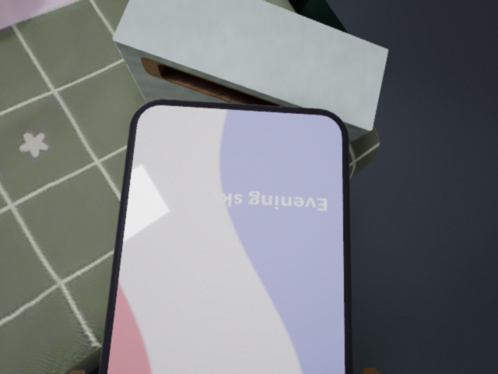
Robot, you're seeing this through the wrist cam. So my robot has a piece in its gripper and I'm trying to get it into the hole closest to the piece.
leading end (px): [242, 107]
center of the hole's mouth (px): [238, 98]
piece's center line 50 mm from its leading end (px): [234, 260]
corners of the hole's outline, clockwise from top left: [156, 62], [319, 119], [309, 128], [161, 77]
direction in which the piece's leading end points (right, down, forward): [0.04, -0.99, 0.15]
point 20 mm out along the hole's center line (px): [225, 139]
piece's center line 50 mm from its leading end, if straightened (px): [196, 254]
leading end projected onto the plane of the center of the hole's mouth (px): [254, 67]

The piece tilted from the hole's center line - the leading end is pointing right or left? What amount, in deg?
left, 14 deg

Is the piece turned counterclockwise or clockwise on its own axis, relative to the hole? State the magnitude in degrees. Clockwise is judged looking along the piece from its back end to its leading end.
counterclockwise, 6 deg

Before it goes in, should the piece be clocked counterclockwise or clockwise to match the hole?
clockwise

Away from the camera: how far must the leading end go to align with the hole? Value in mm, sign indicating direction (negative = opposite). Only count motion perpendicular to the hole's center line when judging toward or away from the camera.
24

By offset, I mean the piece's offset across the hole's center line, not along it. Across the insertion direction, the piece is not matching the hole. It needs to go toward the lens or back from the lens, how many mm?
Back from the lens, 24 mm.
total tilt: 14 deg
